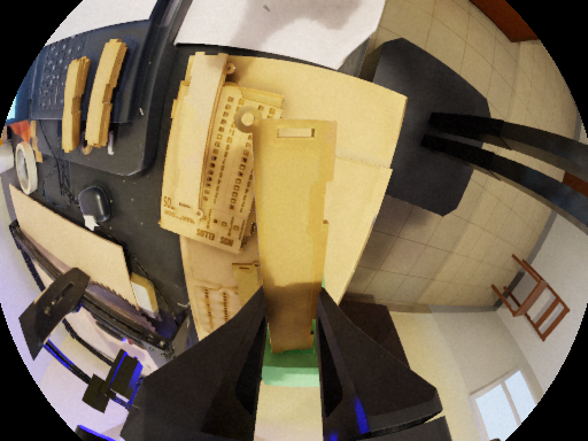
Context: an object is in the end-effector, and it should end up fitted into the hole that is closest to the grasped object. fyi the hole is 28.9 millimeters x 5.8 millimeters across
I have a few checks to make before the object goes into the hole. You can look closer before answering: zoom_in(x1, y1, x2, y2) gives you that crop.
zoom_in(250, 260, 390, 400)
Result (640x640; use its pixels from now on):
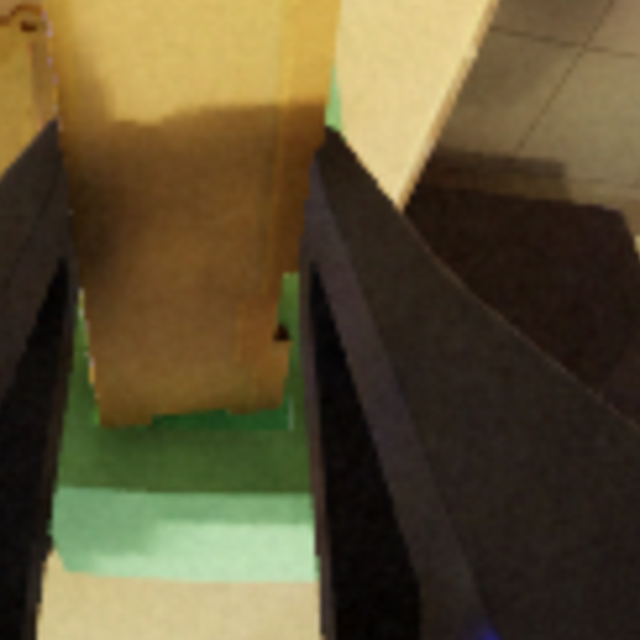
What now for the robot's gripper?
Twist the object 9.8° clockwise, as seen from its back end. Then push it straight in.
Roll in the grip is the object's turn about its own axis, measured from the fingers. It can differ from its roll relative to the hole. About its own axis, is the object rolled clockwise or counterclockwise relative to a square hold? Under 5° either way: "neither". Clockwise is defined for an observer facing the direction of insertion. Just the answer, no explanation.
counterclockwise
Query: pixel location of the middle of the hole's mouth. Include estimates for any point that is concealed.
(192, 411)
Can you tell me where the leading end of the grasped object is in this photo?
(188, 411)
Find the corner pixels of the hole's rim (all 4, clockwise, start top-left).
(95, 389), (292, 395), (294, 429), (91, 423)
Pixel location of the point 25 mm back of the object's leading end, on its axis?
(189, 324)
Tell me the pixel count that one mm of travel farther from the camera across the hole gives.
5.8
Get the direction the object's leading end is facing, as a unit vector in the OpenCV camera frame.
[-0.01, 0.88, 0.47]
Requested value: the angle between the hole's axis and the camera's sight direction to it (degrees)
27.8
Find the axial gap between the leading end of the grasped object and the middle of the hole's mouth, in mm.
0.7
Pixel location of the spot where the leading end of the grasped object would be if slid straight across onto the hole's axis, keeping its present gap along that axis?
(192, 409)
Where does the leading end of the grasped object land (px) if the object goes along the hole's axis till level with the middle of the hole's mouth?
(188, 413)
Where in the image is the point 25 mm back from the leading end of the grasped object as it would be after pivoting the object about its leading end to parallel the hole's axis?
(187, 321)
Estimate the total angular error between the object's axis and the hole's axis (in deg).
1.0
